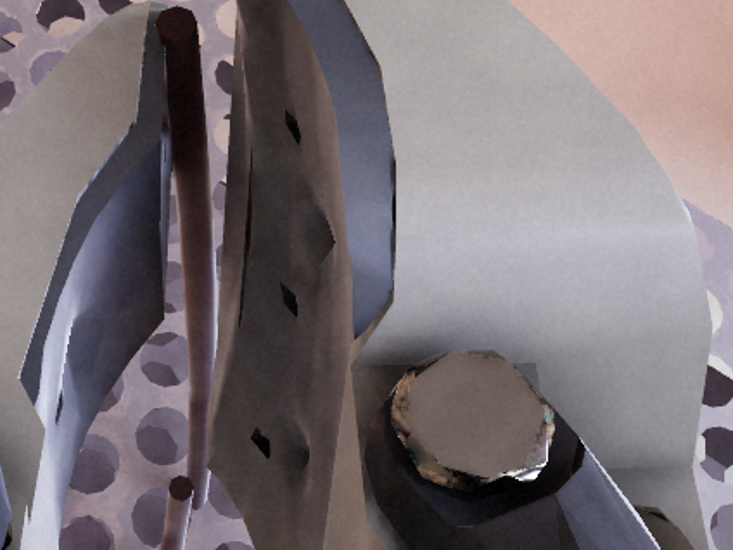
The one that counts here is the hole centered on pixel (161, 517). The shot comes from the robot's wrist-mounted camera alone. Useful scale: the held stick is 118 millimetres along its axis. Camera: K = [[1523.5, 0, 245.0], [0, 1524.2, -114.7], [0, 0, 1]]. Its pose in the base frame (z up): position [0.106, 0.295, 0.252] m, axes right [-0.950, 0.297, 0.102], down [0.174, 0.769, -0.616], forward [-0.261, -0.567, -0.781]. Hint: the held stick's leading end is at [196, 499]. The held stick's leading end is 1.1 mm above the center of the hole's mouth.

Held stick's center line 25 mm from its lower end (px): [193, 438]
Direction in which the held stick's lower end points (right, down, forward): [-0.01, 0.61, 0.79]
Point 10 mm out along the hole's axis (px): [166, 494]
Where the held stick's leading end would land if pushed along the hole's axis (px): [195, 501]
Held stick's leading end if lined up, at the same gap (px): [162, 515]
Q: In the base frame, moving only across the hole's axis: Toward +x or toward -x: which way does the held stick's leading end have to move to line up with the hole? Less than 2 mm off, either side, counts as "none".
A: +x
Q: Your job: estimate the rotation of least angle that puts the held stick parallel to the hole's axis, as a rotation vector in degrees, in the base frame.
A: [-1, -5, 0]
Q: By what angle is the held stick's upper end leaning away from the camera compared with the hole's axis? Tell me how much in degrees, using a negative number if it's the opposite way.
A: -1.4
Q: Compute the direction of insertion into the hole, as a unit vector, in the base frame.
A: [0.00, 0.00, -1.00]
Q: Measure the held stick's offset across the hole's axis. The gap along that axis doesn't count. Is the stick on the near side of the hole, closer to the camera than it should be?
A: No
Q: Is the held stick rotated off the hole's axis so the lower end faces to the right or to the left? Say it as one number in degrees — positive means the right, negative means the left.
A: 4.9
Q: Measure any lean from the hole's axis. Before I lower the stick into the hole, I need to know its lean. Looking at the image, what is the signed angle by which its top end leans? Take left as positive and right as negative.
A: 4.9°
